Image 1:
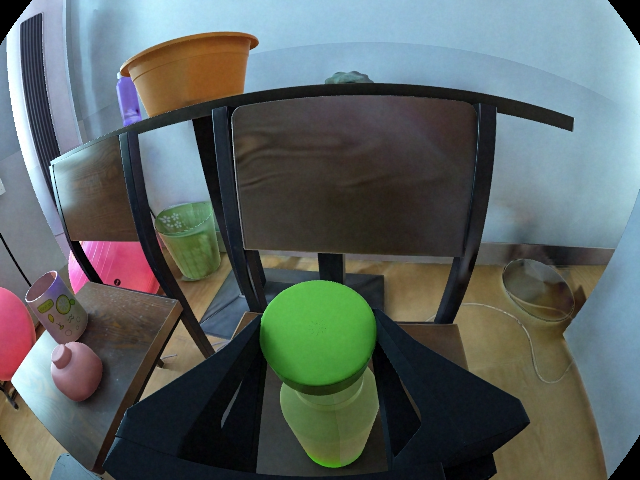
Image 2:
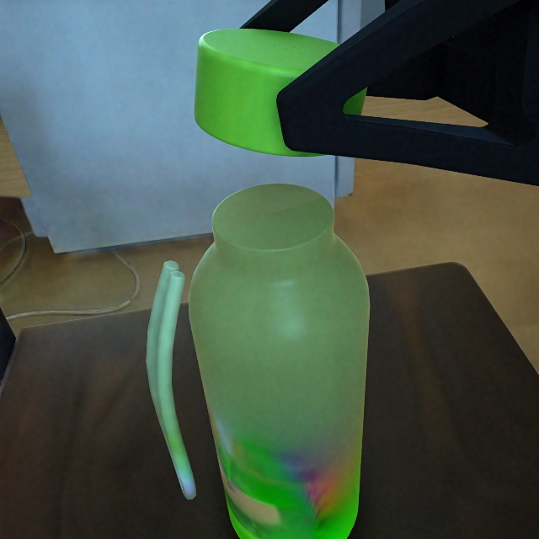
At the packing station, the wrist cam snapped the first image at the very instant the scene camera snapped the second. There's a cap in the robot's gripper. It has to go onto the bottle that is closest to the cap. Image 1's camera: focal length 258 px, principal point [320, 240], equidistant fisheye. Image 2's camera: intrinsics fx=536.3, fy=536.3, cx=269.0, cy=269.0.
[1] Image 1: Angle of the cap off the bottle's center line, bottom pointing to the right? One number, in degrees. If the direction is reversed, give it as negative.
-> 0
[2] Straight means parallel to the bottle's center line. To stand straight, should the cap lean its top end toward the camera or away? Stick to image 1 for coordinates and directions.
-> away
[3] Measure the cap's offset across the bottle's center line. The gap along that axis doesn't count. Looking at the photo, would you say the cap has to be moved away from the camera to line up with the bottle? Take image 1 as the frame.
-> Yes
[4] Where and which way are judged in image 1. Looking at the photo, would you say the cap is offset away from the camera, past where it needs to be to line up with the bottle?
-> No
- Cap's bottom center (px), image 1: [319, 346]
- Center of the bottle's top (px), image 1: [327, 372]
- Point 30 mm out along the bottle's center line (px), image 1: [324, 344]
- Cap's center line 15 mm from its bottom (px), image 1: [318, 334]
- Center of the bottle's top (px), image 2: [272, 213]
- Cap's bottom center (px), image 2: [275, 125]
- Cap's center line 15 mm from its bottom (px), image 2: [282, 73]
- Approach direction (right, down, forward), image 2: [0.06, 0.78, 0.63]
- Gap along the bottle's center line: 32 mm
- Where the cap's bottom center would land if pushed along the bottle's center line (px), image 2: [280, 215]
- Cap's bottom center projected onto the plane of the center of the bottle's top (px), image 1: [323, 375]
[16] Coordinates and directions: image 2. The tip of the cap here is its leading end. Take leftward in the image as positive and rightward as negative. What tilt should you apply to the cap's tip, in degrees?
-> -11°
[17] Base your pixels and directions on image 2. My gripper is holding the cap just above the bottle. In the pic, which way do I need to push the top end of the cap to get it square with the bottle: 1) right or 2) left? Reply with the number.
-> 2
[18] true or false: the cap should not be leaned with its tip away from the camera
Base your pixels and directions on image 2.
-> false
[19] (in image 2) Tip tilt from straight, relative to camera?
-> 5° toward the camera.
